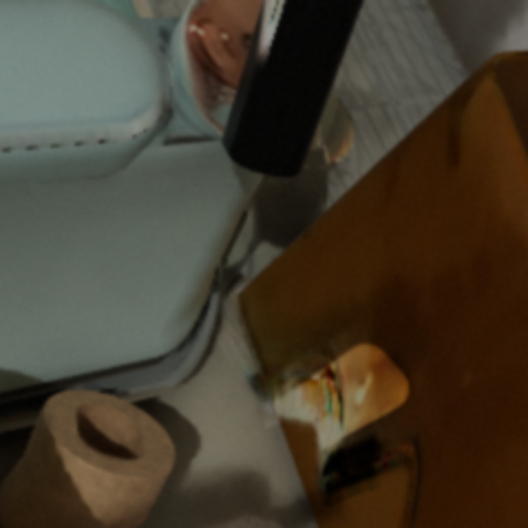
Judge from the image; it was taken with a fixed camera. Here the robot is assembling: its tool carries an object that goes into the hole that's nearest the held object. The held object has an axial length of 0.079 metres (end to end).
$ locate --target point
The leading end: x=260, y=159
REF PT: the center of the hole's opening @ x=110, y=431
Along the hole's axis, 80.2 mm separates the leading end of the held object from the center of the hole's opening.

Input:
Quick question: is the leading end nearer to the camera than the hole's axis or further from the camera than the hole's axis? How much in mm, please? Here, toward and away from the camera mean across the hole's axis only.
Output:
Nearer, 4 mm
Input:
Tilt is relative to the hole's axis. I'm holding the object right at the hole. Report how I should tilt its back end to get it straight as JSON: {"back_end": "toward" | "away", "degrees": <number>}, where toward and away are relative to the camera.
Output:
{"back_end": "away", "degrees": 5}
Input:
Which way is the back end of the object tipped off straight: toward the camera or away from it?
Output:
The back end is tipped toward the camera.
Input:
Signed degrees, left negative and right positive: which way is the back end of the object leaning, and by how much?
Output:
-7°
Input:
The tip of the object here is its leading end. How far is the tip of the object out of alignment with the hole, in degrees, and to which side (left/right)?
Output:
7 degrees, right
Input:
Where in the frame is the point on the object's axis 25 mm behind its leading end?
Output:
x=299, y=40
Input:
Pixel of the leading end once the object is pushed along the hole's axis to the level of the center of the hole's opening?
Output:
x=125, y=447
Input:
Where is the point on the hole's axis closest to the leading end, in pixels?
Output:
x=239, y=146
